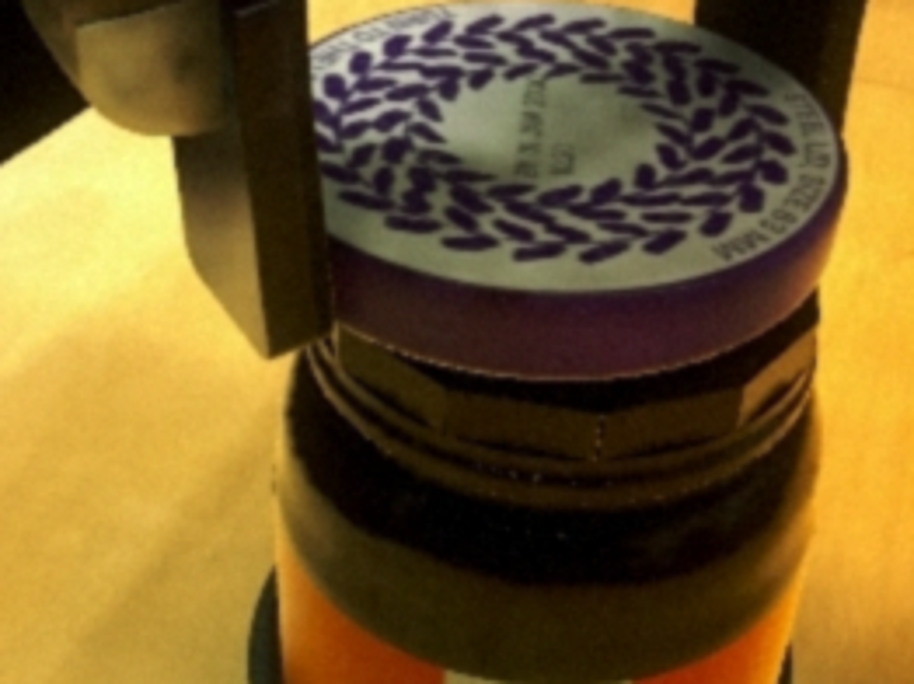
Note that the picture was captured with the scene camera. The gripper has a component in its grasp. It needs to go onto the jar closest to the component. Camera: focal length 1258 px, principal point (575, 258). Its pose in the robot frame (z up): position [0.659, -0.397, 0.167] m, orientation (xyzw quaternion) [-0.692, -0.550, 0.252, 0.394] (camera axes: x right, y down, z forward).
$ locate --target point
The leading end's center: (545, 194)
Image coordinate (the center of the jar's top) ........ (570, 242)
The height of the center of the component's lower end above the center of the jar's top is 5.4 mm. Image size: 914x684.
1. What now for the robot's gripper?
Move the component 3 mm right and 1 mm closer to the camera. Then guide it straight on.
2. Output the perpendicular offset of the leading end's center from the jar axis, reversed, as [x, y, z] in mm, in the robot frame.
[2.2, 2.8, 0.0]
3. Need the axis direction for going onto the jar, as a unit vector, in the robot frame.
[0.00, 0.00, -1.00]
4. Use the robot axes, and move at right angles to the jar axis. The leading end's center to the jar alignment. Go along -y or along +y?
+y
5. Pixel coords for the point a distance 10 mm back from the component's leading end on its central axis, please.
(550, 118)
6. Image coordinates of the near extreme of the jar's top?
(557, 410)
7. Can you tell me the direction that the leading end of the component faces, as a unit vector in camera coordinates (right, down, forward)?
[-0.07, 0.81, 0.58]
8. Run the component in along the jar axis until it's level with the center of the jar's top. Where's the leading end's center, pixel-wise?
(542, 233)
